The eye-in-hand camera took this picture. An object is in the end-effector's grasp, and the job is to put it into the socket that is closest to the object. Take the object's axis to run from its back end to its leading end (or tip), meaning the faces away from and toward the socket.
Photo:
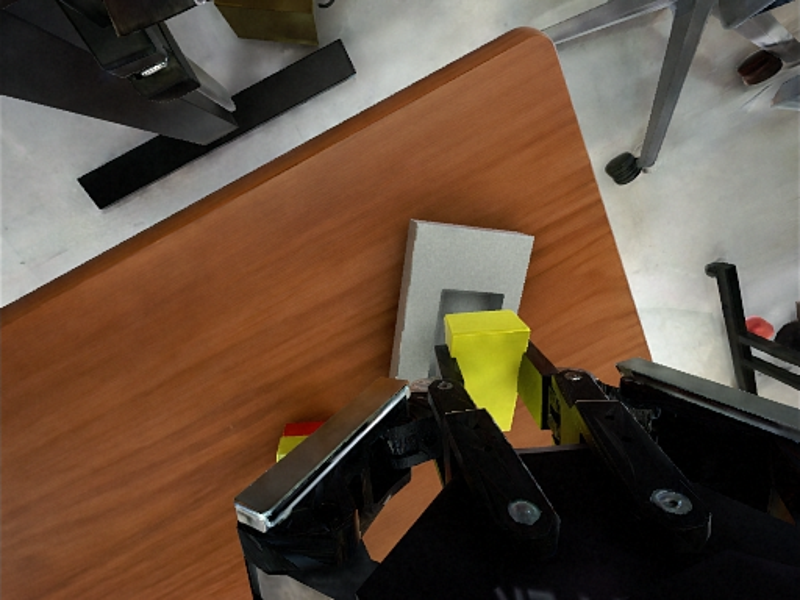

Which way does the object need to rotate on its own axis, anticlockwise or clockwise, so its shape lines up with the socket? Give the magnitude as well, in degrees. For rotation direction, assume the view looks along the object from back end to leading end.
clockwise, 11°
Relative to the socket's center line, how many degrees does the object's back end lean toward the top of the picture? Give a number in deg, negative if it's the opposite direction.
2
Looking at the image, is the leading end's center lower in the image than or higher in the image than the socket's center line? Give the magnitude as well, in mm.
lower, 0.4 mm
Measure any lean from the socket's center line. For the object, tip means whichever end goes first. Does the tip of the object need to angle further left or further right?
Further left
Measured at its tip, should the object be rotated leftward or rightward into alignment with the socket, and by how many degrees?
Leftward, 8°
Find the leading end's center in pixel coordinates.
[479, 373]
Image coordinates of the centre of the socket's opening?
[463, 349]
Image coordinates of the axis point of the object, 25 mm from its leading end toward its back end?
[491, 401]
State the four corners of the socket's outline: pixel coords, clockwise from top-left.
[442, 288], [504, 293], [481, 403], [423, 401]
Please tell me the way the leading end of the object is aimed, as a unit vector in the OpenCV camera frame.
[0.00, -0.26, 0.96]
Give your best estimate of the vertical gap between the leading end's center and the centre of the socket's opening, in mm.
25.6 mm
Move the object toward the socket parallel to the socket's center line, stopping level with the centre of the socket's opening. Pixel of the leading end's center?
[462, 349]
